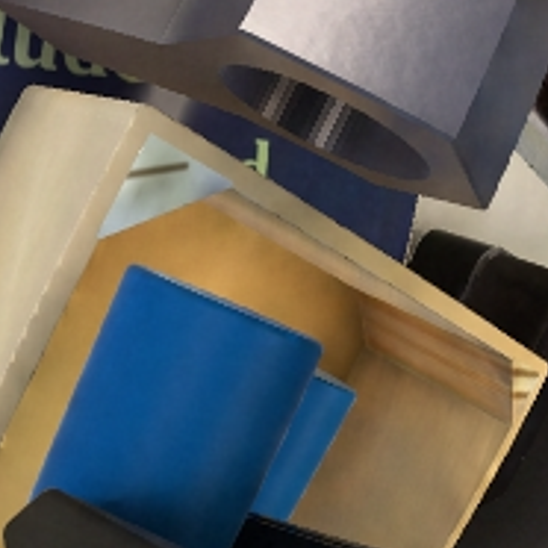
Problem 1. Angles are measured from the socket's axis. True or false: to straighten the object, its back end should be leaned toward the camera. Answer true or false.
false

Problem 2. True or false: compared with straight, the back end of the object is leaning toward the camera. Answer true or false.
true

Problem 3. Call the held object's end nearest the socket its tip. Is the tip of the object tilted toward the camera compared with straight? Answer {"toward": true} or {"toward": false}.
{"toward": false}

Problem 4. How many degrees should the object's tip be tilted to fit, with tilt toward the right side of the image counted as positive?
4.0°

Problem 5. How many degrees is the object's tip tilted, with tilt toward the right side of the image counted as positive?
-4.0°

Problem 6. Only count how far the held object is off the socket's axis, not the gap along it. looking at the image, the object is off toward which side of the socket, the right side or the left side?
the left side
